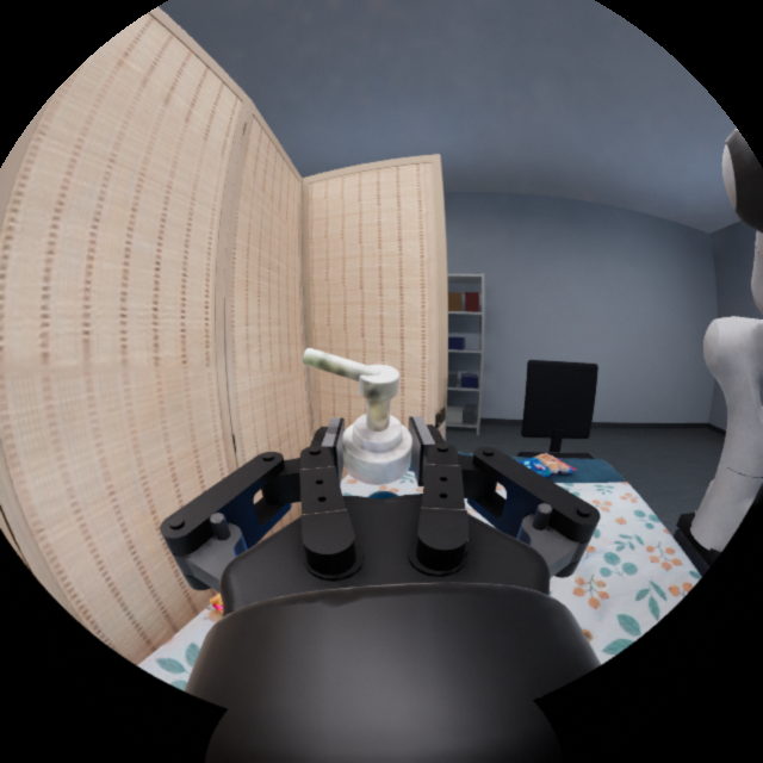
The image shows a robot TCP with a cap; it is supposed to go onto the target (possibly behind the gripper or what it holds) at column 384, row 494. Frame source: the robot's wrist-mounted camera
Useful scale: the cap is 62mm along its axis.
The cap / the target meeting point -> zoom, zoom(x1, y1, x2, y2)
zoom(310, 370, 460, 520)
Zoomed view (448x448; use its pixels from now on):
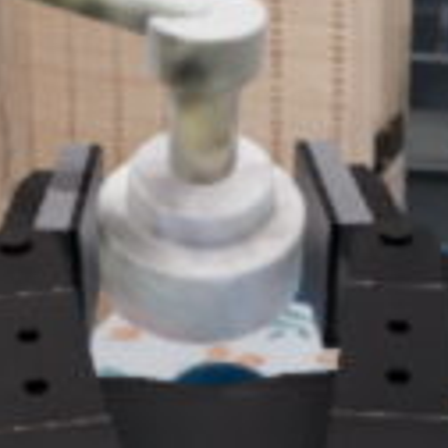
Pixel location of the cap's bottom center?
[199, 273]
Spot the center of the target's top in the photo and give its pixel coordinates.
[221, 372]
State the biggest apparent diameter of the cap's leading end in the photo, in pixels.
201 px
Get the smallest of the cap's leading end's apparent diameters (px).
138 px
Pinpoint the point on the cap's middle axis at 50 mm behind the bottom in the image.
[206, 27]
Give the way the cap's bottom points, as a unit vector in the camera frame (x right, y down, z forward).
[-0.03, 0.88, 0.48]
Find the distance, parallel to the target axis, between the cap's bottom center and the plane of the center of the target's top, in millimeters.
19 mm
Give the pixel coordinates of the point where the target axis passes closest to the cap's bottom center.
[222, 279]
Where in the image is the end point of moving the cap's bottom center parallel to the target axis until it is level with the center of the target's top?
[199, 365]
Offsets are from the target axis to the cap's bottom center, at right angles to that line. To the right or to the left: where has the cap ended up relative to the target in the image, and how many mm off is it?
To the left, 4 mm
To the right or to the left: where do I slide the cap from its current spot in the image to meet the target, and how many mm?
To the right, 4 mm
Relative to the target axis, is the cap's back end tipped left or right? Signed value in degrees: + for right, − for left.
1
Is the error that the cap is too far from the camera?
Yes
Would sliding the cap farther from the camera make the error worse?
Yes
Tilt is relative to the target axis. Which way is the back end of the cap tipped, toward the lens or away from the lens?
Toward the lens
